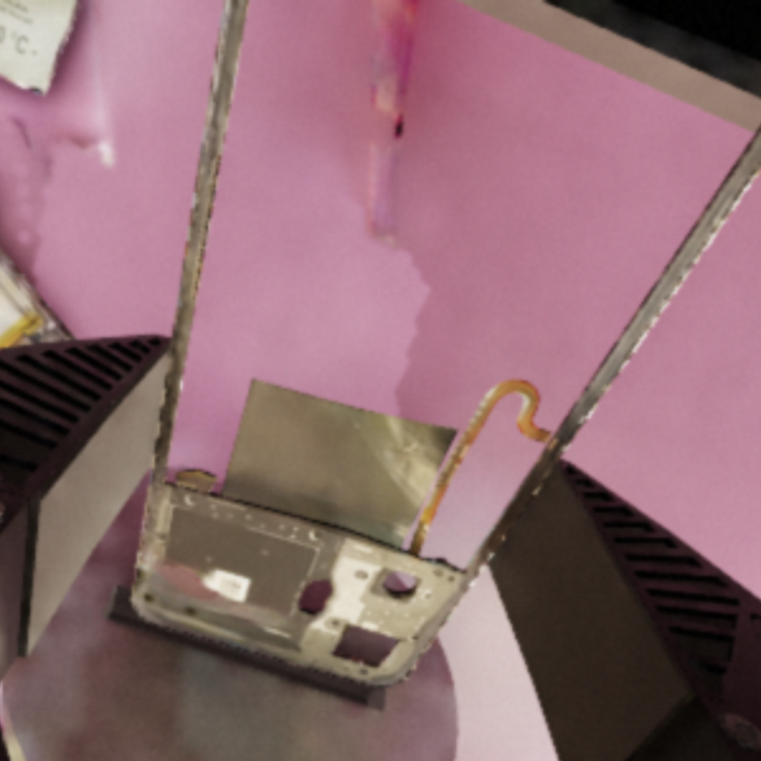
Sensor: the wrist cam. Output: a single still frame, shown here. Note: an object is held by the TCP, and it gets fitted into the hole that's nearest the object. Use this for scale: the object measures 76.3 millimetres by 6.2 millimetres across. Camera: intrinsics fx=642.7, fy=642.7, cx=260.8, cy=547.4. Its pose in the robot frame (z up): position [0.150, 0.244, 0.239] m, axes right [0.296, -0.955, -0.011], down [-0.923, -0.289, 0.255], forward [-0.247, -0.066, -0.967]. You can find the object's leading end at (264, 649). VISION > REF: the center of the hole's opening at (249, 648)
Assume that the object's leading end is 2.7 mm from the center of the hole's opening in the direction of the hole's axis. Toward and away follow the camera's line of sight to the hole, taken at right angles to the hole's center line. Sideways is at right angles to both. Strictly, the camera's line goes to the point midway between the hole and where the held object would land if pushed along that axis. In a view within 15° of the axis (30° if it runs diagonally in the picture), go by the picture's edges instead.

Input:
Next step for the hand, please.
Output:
Tilt the object's rear end 4° to the right and 3° toward the viewer, pivoting on its leading end. Move the object 3.9 mm to the left. Then slide it straight in.
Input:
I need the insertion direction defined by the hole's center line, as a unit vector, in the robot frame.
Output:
[-0.85, 0.04, -0.53]
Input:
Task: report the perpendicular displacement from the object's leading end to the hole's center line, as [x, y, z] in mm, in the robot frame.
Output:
[0.5, 3.8, -0.5]
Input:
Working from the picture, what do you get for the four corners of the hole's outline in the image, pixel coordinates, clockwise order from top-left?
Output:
(116, 584), (386, 676), (384, 712), (100, 617)
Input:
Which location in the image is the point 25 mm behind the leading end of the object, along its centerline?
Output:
(288, 590)
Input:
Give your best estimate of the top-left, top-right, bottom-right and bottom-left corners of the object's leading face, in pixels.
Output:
(148, 606), (382, 673), (381, 691), (142, 623)
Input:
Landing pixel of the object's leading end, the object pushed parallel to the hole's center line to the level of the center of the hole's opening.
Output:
(262, 654)
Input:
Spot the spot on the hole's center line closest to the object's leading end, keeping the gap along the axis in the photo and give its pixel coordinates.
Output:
(252, 643)
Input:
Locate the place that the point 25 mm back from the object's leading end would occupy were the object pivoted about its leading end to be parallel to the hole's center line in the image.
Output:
(293, 596)
